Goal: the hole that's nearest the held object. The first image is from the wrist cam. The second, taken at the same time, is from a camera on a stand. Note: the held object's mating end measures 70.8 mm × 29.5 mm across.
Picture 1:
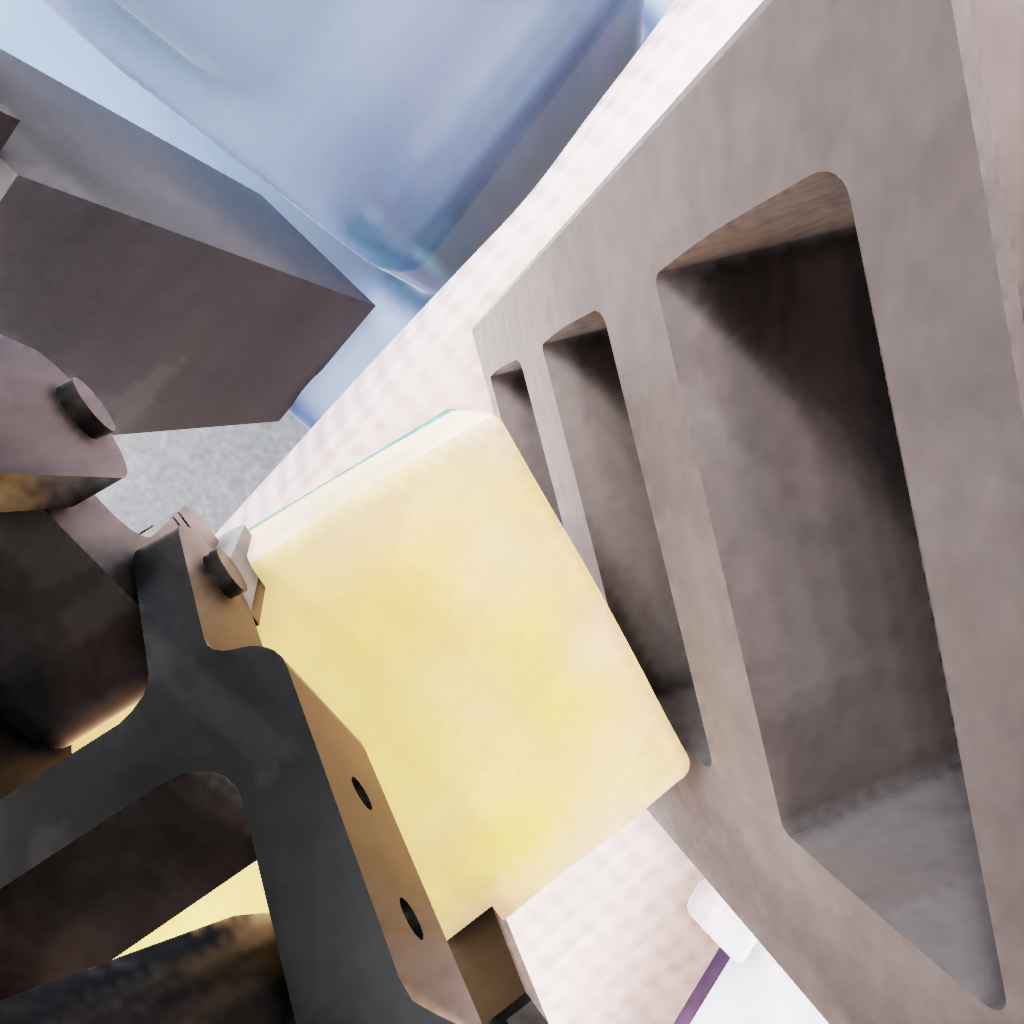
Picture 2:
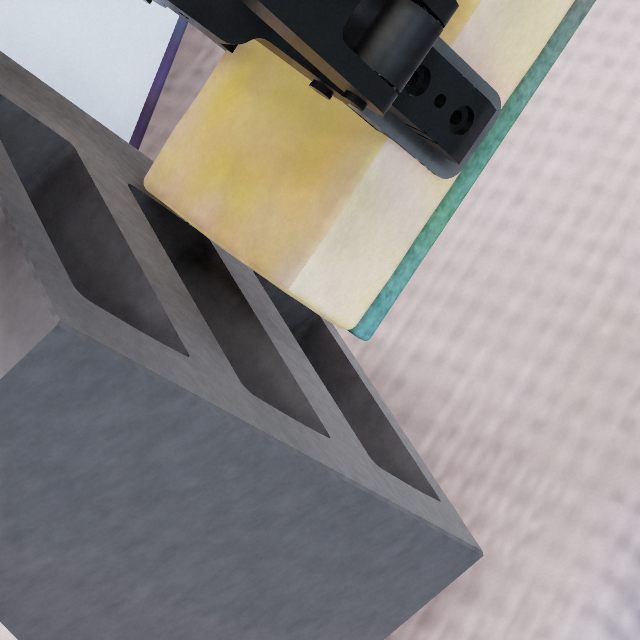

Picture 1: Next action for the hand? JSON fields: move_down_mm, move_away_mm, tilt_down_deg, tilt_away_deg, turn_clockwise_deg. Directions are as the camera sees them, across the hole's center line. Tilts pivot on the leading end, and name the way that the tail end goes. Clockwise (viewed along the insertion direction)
{"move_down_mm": -4.8, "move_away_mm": 0.4, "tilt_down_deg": -16, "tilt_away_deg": -1, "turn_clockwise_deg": -6}
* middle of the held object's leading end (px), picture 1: [574, 582]
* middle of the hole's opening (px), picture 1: [620, 538]
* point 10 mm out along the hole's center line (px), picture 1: [567, 554]
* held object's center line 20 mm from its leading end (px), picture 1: [477, 648]
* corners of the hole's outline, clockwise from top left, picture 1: [540, 342], [601, 303], [716, 775], [633, 704]
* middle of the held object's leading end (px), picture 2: [245, 261]
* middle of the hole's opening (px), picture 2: [225, 305]
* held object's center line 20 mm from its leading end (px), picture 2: [292, 190]
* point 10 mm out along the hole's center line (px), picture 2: [255, 277]
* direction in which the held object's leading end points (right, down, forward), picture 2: [-0.55, 0.83, 0.05]
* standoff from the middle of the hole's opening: 1.04 cm
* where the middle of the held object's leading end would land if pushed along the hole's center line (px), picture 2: [213, 290]
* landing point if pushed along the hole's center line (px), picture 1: [629, 564]
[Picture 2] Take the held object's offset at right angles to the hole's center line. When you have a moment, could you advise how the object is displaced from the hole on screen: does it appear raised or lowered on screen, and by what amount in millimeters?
Raised, 4.4 mm
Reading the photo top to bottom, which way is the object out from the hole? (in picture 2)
Toward the top
